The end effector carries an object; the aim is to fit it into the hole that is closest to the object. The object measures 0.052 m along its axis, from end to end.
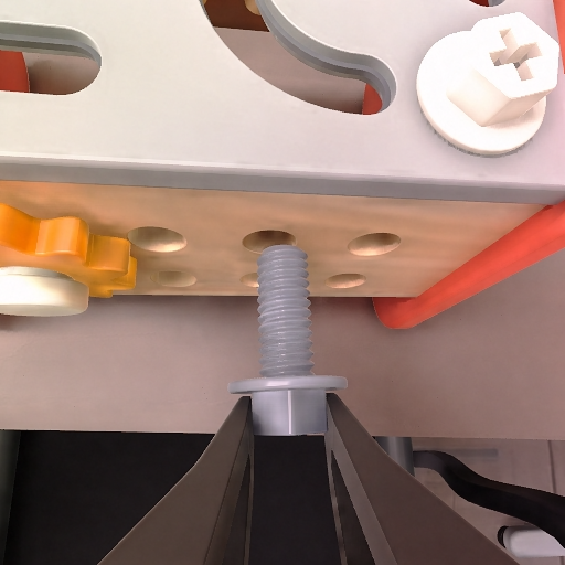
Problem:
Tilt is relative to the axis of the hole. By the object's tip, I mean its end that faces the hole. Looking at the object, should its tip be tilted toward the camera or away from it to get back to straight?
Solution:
away

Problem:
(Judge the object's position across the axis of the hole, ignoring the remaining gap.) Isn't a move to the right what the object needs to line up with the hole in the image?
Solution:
No

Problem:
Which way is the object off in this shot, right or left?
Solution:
It's off to the right.

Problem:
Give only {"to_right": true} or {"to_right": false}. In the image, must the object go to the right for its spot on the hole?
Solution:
{"to_right": false}

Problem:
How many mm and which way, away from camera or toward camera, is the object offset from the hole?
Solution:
2 mm toward the camera.
